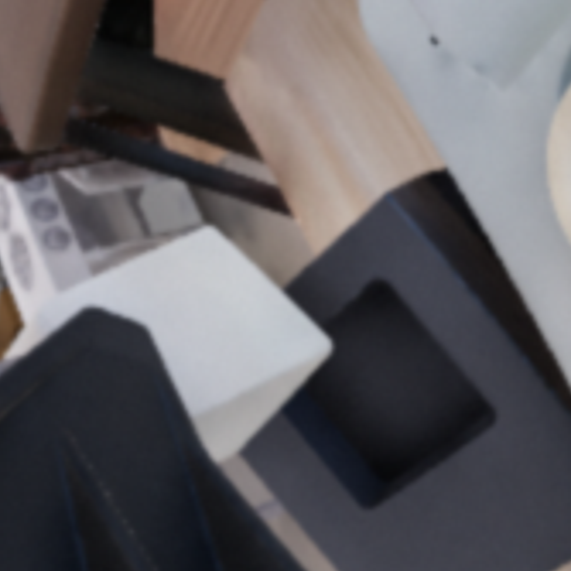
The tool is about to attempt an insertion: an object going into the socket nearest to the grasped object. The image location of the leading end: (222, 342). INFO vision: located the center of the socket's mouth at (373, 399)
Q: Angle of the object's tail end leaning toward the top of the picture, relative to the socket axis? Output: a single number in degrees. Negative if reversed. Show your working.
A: Leading end at (222, 342)
10 mm back along its center line: (199, 354)
If it were straight, that would be at (199, 356)
The difference has a component of 2.5 px toward the top of the picture
At about 4.76 px/mm, that's 2.5 / 4.76 = 0.5 mm
Its tail end leans asin(0.5 / 10) = 3° that way, so its leading end points toward the bottom of the picture
Answer: 3
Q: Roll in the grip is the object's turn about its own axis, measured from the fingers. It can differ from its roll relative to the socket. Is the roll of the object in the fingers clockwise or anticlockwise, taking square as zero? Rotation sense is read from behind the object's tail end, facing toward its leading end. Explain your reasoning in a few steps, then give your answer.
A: Across its leading end, its midline runs from (164, 282) to (283, 404)
Square in the fingers, that would run from (170, 275) to (276, 410)
So it's rolled about 7° anticlockwise
Answer: anticlockwise
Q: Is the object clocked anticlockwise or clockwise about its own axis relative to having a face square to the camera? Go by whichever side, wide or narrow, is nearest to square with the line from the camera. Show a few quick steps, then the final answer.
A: Across its leading end, its midline runs from (164, 282) to (283, 404)
Square to the camera, that would run from (183, 265) to (262, 418)
So it's rolled about 19° anticlockwise
Answer: anticlockwise
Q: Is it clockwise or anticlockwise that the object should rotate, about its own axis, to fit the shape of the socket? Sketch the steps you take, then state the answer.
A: Across its leading end, its midline runs from (164, 282) to (283, 404)
Matched to the socket, that would run from (170, 275) to (276, 410)
So it's rolled about 7° anticlockwise
Answer: clockwise
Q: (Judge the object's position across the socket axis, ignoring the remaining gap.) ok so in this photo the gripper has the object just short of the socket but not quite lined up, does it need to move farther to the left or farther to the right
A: farther to the right
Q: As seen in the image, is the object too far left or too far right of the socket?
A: Too far left
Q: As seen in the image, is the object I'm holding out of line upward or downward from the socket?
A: upward
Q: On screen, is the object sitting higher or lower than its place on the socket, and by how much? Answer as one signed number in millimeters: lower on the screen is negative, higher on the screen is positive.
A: +14.6 mm
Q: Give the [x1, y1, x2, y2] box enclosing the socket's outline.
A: [255, 272, 502, 513]
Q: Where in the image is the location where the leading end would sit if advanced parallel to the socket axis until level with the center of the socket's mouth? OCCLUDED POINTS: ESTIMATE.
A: (260, 318)
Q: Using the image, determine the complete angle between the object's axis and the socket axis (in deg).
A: 3 deg
